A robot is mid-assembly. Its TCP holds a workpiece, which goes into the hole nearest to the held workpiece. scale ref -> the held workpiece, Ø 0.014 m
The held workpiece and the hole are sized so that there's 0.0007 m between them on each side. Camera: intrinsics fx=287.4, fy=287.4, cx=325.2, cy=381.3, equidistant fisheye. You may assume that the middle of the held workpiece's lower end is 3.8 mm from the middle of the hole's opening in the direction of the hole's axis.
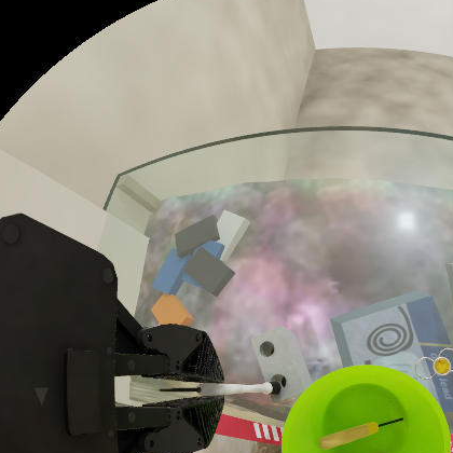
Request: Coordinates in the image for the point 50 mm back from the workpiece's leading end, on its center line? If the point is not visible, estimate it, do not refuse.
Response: (241, 388)

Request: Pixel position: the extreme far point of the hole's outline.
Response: (270, 382)

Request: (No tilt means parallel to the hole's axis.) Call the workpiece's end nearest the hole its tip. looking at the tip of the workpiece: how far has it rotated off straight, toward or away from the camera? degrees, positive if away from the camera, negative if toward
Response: -15°

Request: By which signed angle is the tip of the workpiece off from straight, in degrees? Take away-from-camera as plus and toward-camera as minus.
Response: -15°

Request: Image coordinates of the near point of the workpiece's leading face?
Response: (281, 387)

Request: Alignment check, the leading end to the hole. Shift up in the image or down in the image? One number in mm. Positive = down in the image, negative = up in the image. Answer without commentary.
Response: -6

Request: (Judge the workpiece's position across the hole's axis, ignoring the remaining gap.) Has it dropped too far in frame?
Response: Yes

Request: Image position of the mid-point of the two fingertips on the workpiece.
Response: (218, 389)

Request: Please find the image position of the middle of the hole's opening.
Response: (278, 382)

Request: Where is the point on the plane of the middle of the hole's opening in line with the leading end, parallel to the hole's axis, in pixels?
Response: (276, 388)

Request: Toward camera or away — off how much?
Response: 2 mm away from the camera.

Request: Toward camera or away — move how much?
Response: 2 mm toward the camera.

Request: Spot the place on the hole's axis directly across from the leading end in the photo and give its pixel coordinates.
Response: (277, 382)

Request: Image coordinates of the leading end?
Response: (275, 388)

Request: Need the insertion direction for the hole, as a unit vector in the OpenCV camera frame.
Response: [0.14, 0.00, 0.99]
